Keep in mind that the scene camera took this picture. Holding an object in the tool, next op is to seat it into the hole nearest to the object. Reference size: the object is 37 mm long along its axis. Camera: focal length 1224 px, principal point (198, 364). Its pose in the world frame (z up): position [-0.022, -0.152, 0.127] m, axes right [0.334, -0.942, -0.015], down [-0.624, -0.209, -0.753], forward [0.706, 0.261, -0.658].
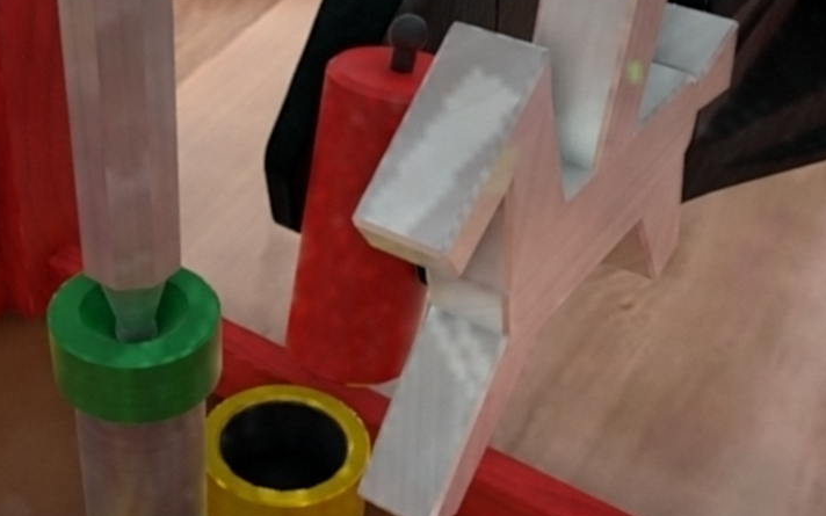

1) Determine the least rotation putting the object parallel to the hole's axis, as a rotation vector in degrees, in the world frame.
[-3, -10, 0]

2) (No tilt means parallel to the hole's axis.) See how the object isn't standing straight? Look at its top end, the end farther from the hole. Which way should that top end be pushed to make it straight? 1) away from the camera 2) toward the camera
2

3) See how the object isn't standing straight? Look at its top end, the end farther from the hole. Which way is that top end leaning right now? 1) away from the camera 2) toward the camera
1

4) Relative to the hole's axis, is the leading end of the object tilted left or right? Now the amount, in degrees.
left, 5 degrees

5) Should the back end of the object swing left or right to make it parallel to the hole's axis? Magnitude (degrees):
left, 5 degrees

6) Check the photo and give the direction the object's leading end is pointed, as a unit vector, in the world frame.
[-0.17, 0.05, -0.98]

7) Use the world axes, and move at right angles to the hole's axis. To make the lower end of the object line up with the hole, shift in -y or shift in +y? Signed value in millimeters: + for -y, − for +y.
-6

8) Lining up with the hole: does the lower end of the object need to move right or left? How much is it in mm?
left, 6 mm

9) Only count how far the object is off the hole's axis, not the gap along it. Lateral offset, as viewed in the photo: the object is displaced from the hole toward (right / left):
Right
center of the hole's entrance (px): (283, 441)
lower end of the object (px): (347, 353)
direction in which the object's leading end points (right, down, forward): [-0.09, 0.83, 0.55]
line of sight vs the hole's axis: 45 degrees
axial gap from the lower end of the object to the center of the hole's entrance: 14 mm
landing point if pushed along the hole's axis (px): (339, 443)
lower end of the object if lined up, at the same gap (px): (287, 351)
